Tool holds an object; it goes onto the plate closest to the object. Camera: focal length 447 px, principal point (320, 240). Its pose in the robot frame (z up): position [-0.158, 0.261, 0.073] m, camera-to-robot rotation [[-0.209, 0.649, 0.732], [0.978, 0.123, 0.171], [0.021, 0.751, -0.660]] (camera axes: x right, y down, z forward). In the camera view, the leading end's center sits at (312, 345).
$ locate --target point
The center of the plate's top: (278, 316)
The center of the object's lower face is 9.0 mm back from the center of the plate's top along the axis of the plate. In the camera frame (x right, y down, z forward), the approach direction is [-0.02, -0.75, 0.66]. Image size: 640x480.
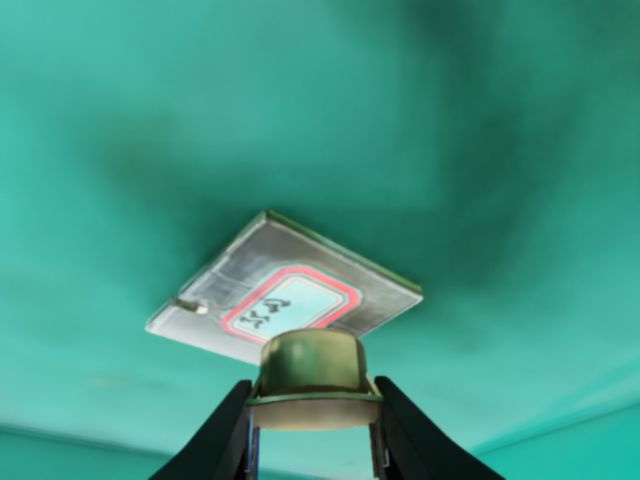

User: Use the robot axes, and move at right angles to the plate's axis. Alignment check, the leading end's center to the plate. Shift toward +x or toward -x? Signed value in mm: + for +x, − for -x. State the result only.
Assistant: 2.2

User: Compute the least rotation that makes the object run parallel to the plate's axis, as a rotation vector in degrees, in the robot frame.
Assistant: [2, -5, 0]

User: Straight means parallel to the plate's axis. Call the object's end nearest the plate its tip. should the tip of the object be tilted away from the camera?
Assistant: yes

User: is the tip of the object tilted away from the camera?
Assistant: no

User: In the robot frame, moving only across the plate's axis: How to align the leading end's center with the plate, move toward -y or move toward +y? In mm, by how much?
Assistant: 8.7 mm -y

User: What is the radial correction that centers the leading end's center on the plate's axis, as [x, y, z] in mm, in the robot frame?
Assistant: [2.2, -8.7, 0.0]

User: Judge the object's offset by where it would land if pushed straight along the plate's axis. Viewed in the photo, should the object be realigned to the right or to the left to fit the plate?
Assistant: Left

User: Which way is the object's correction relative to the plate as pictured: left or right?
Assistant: Left

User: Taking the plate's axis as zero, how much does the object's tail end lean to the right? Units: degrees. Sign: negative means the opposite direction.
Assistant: 1

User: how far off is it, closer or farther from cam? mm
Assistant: closer, 0.8 mm
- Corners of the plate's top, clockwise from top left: (255, 213), (427, 297), (293, 378), (142, 333)
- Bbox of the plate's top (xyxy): [142, 213, 427, 378]
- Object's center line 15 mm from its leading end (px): (314, 405)
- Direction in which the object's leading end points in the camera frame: [-0.04, -0.81, 0.59]
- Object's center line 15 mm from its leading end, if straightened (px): (313, 403)
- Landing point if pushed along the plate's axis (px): (312, 314)
